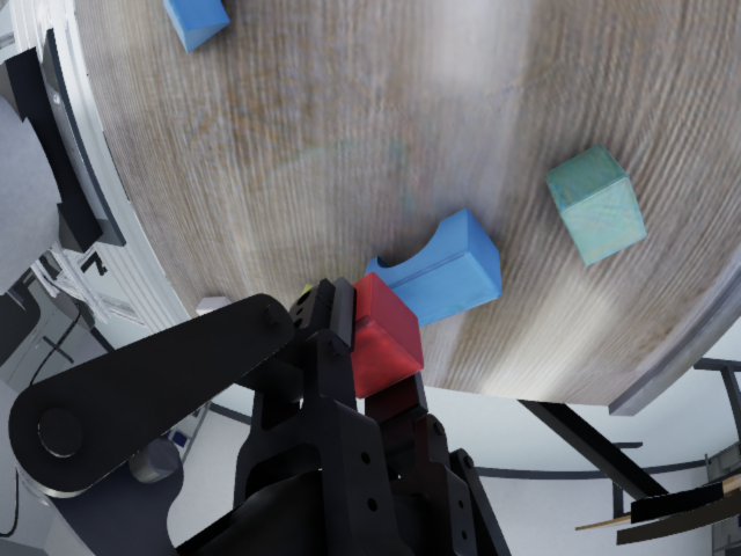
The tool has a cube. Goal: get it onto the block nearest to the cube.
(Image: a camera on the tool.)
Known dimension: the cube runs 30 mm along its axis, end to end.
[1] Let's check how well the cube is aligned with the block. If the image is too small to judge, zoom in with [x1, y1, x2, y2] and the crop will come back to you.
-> [130, 70, 590, 530]
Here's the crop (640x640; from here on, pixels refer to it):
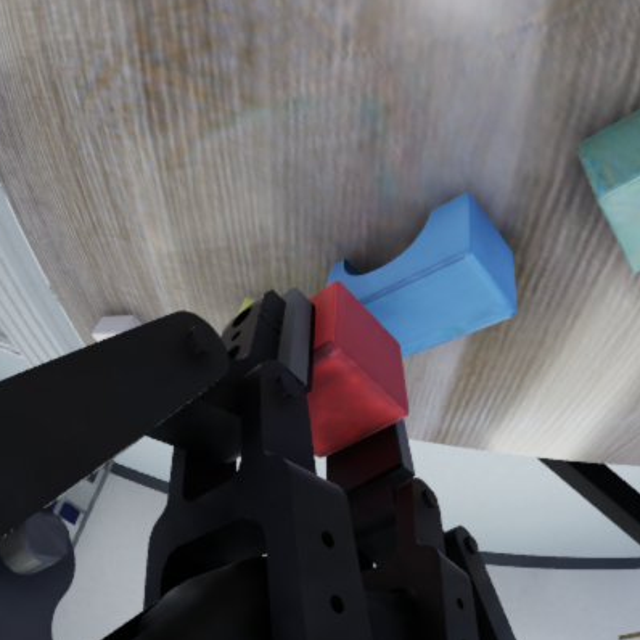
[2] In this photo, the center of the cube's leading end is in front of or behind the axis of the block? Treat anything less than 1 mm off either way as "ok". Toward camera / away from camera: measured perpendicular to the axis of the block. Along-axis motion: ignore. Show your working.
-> Leading end at [331, 337], block at [411, 321]
Gap along the axis ≈ 14.2 mm
Pushed straight on, it lands at [341, 302]
Its miss has a component of 4.1 px toward the viewer
Scale that way ≈ 2.14 px/mm
Offset = 4.1 / 2.14 = 1.9 mm
Answer: in front
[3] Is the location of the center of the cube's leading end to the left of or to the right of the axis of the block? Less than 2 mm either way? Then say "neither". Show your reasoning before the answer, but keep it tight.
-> Leading end at [331, 337], block at [411, 321]
Gap along the axis ≈ 14.2 mm
Pushed straight on, it lands at [341, 302]
Its miss has a component of 72.4 px to the left
Scale that way ≈ 3.19 px/mm
Offset = 72.4 / 3.19 = 22.7 mm
Answer: left
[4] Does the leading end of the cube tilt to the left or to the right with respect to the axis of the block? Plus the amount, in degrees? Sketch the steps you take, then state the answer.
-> Leading end at [331, 337]
30 mm back along its center line: [325, 411]
If it were straight, that would be at [304, 426]
The difference has a component of 18.7 px to the right
At about 4.04 px/mm, that's 18.7 / 4.04 = 4.6 mm
Its rear end leans asin(4.6 / 30) = 9° that way, so its leading end points to the left
Answer: left, 9°
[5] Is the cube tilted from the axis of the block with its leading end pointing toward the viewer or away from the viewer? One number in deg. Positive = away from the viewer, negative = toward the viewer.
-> 15
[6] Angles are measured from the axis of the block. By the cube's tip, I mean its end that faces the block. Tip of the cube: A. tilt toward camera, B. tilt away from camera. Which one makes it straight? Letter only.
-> A
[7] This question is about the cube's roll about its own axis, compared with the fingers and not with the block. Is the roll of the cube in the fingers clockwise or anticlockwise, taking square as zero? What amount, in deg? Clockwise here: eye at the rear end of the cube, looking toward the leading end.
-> 0°
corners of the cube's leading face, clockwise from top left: [261, 330], [336, 275], [401, 342], [326, 388]
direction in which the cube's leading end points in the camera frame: [0.04, -0.51, 0.86]
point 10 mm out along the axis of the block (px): [407, 346]
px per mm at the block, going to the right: 3.2
